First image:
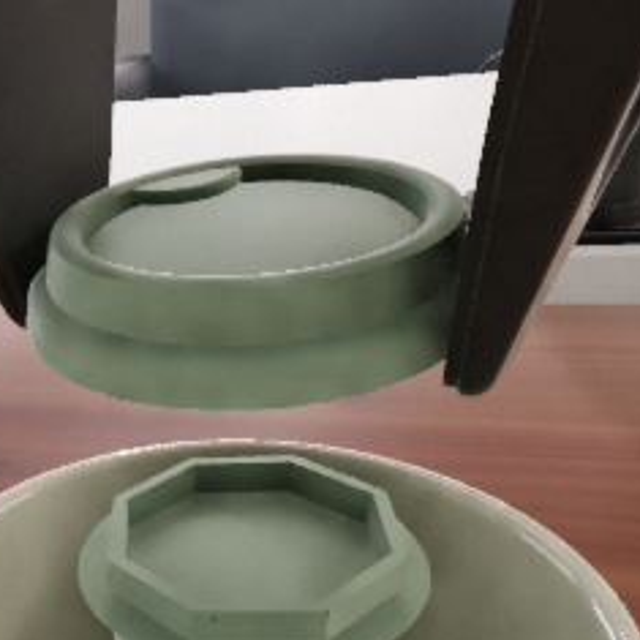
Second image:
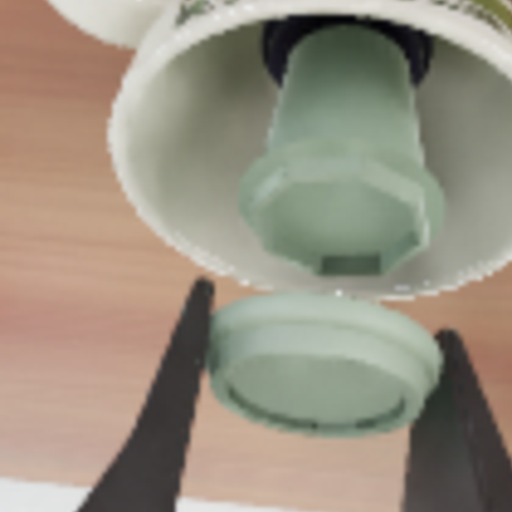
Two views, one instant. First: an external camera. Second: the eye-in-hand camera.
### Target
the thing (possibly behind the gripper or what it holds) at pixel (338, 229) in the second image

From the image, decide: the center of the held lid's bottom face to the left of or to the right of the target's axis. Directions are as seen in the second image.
left

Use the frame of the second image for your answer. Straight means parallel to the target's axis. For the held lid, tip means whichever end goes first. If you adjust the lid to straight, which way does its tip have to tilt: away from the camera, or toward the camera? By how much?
Away from the camera, 4 degrees

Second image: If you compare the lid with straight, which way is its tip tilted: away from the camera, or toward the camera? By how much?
Toward the camera, 4 degrees

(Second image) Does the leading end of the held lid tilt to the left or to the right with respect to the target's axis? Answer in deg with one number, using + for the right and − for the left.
0
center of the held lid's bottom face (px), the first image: (241, 304)
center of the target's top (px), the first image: (248, 523)
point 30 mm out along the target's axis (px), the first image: (276, 185)
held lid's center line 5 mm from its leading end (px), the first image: (245, 240)
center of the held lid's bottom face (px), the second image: (317, 350)
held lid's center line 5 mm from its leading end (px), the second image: (315, 383)
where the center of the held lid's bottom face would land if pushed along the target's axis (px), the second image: (326, 230)
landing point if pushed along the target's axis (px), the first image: (228, 524)
